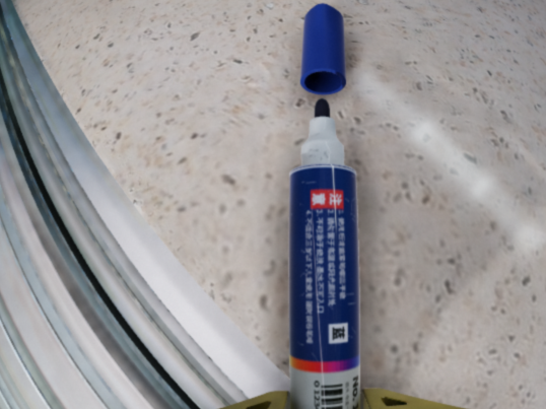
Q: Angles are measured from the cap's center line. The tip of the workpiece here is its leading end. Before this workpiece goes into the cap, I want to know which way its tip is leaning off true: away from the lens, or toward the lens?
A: Toward the lens
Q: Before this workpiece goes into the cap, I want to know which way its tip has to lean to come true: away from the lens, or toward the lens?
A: Away from the lens
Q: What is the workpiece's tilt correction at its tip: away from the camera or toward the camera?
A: The tip needs 4° away from the camera.
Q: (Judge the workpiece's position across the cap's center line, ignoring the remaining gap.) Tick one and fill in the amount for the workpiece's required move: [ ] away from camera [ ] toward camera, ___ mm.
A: Away from camera, 8.2 mm
